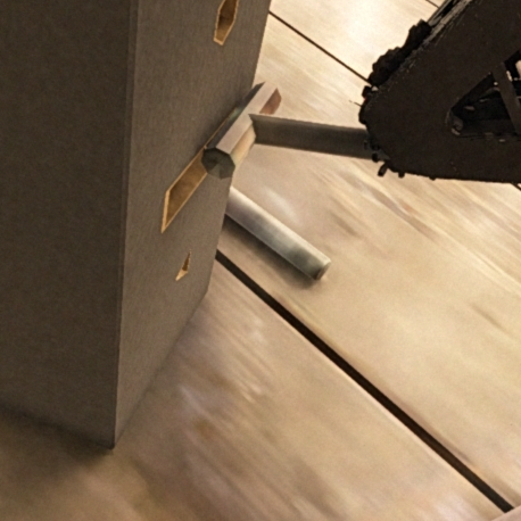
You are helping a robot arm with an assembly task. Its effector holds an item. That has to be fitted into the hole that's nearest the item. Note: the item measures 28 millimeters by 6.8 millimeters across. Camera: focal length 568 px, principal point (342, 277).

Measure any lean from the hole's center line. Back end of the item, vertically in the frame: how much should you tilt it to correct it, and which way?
14°, down
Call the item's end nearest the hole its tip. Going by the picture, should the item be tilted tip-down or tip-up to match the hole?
tip-up
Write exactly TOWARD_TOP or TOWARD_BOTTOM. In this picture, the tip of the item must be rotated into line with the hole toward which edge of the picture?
TOWARD_TOP
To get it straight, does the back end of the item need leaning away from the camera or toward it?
Away from the camera
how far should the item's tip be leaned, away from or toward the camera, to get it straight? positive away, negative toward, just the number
-10°
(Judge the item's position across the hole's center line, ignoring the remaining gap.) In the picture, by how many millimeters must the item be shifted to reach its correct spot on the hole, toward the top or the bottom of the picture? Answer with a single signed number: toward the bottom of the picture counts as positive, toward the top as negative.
+9.4 mm
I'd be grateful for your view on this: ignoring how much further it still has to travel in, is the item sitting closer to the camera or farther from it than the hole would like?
farther
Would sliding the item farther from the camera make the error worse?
Yes
